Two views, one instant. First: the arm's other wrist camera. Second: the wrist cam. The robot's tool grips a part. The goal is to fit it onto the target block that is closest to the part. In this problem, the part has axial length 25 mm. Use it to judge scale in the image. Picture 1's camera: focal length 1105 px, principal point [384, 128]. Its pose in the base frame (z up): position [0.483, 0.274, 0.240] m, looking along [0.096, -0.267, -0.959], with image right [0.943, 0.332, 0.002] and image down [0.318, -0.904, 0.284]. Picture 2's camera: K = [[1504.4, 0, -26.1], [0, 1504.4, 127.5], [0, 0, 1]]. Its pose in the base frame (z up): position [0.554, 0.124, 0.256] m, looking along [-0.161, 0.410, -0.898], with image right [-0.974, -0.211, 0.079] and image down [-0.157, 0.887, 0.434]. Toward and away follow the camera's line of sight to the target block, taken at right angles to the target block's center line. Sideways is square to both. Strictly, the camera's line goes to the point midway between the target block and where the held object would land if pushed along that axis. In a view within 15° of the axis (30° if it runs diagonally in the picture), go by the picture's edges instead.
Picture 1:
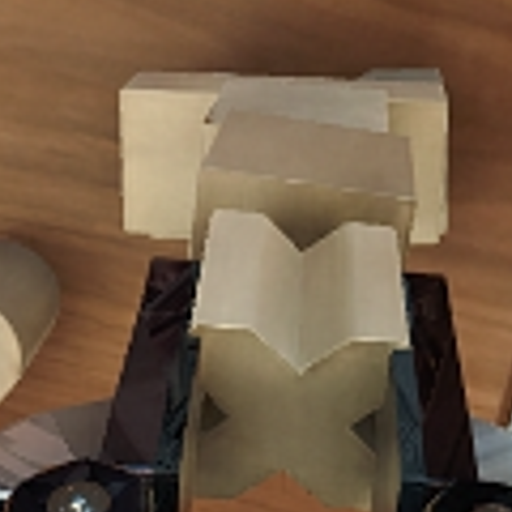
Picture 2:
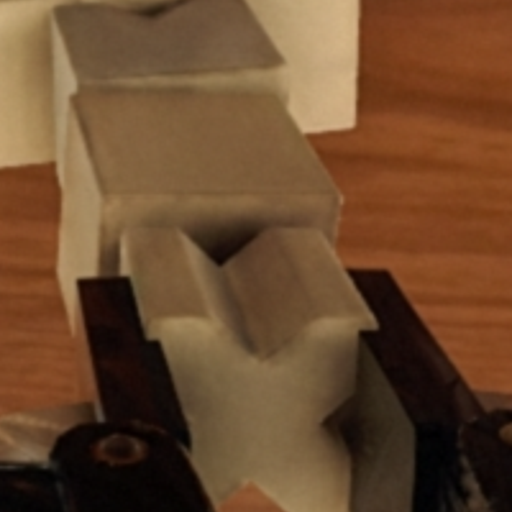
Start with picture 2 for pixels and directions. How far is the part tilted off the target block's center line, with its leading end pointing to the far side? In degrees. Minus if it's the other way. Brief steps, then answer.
If it were straight, the part would be seen about 36° from end-on
It's seen about 27° from end-on
Its back end leans 36 - 27 = 9° to the near side, so its leading end points to the far side
Answer: 9
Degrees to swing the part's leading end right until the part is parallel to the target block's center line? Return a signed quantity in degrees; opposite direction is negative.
0
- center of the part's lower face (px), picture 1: [295, 296]
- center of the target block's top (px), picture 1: [293, 282]
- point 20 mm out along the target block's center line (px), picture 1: [280, 354]
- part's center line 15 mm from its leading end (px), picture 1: [292, 366]
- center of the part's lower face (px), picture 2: [216, 319]
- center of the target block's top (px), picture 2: [212, 300]
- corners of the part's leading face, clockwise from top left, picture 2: [121, 225], [322, 226], [307, 409], [113, 409]
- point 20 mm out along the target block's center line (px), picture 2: [252, 397]
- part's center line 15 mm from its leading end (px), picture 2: [238, 377]
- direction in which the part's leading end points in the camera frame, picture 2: [-0.01, -0.30, 0.95]
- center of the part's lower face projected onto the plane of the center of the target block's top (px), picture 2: [208, 300]
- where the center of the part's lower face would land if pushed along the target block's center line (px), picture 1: [297, 282]
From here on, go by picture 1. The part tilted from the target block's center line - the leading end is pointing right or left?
left
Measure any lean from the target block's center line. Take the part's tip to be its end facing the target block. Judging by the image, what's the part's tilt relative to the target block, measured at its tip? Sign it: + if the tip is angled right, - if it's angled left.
-4°
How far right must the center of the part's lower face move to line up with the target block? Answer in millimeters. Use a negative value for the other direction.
-0.5
